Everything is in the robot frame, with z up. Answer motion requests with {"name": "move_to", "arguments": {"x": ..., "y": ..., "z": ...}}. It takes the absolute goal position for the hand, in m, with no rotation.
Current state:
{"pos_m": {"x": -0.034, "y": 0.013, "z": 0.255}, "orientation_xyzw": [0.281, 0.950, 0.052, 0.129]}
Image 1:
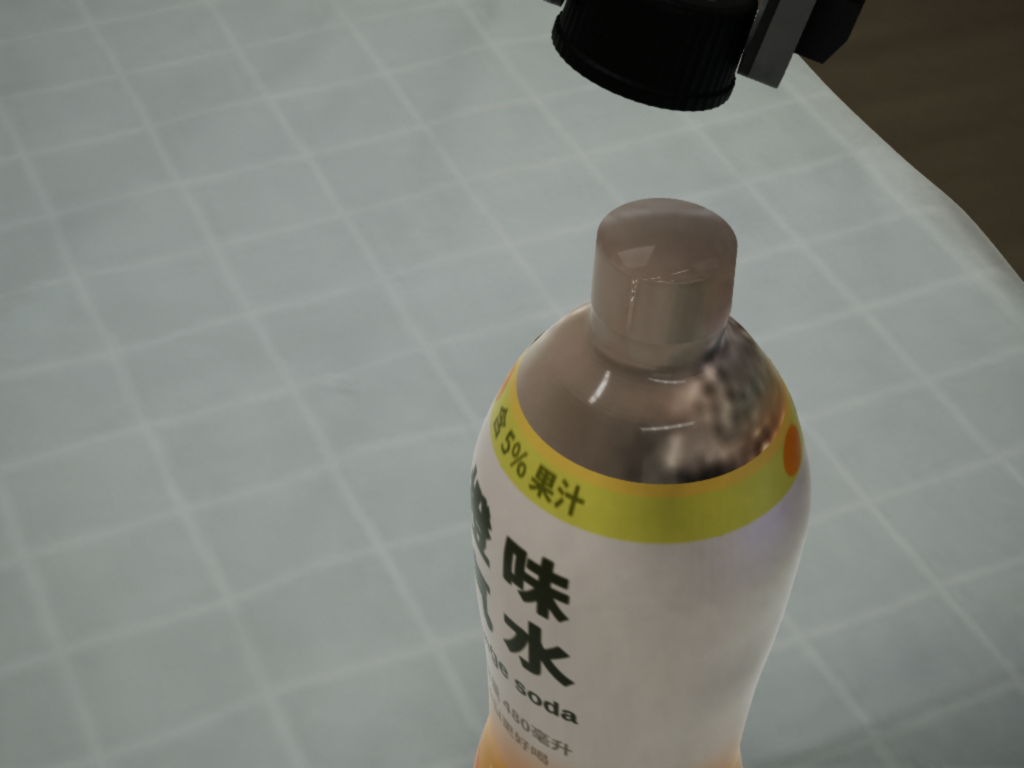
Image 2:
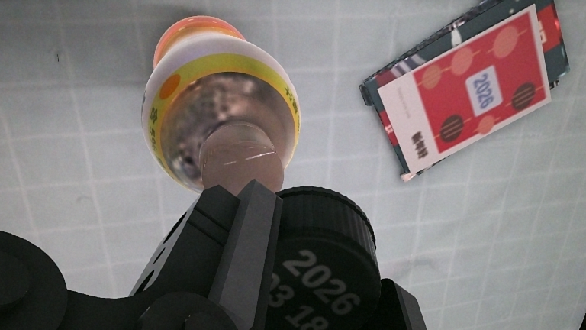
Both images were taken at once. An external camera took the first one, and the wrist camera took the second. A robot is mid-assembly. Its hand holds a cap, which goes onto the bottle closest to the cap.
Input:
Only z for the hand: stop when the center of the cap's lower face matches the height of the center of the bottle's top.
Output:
{"name": "move_to", "arguments": {"x": -0.034, "y": 0.013, "z": 0.216}}
